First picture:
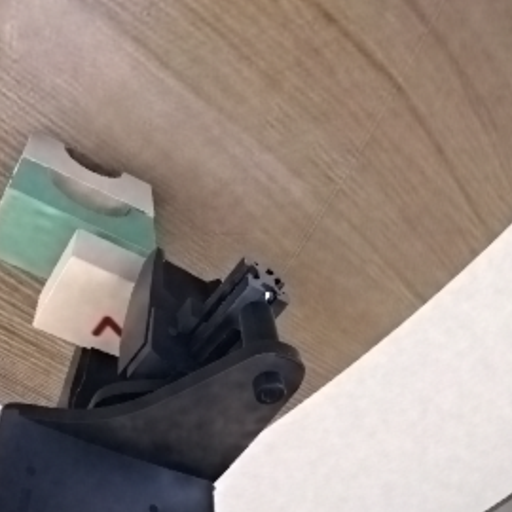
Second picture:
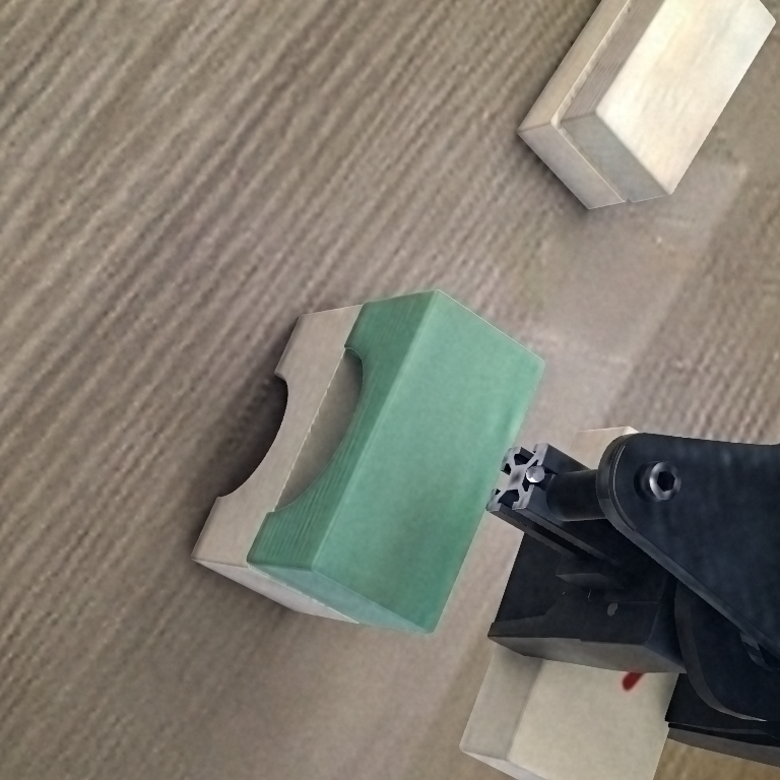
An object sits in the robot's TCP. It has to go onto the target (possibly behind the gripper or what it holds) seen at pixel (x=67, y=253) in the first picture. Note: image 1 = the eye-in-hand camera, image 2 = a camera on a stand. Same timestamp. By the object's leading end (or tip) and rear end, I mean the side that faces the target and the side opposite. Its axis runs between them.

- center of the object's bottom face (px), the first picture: (145, 300)
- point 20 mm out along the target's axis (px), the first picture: (62, 286)
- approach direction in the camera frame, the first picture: [-0.10, -0.53, 0.84]
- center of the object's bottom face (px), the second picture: (579, 618)
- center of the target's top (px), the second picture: (436, 460)
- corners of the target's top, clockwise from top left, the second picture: (438, 284), (550, 361), (435, 638), (310, 570)
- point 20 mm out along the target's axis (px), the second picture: (496, 461)
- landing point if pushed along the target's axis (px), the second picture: (466, 600)
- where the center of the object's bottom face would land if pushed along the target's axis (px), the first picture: (141, 239)
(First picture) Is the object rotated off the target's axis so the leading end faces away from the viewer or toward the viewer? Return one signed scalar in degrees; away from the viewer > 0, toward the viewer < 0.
-1
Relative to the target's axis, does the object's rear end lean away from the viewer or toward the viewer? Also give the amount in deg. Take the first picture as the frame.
away, 1°
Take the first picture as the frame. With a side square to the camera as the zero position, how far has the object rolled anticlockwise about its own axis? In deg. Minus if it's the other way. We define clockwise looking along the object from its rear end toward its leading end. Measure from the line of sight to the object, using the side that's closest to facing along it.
-29
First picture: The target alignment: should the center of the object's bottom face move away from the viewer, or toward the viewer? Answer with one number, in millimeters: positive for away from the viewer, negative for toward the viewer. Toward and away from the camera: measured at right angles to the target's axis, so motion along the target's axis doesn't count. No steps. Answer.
7.7
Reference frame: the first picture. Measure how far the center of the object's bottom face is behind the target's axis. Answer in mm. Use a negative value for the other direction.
-7.7
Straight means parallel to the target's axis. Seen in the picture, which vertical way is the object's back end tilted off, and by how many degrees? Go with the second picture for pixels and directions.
Up, 3°
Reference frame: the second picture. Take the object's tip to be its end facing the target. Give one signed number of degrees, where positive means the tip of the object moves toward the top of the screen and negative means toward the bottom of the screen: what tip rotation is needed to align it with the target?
3
